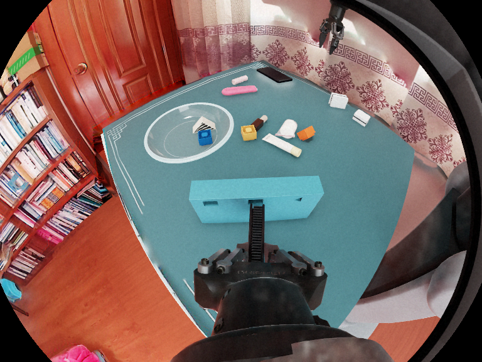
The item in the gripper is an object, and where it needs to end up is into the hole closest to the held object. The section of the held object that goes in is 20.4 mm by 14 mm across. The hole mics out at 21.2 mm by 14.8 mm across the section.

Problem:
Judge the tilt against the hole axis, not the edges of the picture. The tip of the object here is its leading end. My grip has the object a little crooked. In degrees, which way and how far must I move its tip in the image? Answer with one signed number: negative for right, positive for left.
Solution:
5.7°
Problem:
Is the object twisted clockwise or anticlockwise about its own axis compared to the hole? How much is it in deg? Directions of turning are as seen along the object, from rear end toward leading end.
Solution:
Hard to tell from this view: somewhere between 10.0° clockwise and 23.0° anticlockwise. A closer look or another angle would help.
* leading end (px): (257, 205)
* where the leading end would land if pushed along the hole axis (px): (256, 203)
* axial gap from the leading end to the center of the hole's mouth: 4.0 mm
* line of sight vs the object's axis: 63.5°
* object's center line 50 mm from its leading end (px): (256, 239)
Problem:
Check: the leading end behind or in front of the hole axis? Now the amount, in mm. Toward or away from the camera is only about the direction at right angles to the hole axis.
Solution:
Hard to tell from this view: probably between 7.0 mm in front and 6.0 mm behind. A closer look or another angle would help.
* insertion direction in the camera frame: [-0.03, -0.82, 0.57]
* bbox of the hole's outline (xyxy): [248, 199, 263, 204]
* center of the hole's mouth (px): (255, 202)
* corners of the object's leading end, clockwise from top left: (250, 203), (264, 203), (263, 208), (249, 207)
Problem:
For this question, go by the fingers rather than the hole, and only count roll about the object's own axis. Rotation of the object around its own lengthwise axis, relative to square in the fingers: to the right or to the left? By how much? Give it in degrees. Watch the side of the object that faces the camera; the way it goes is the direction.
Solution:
Unclear from this view: probably between 17.0° left and 16.0° right. I'd look again from closer, or from another side.
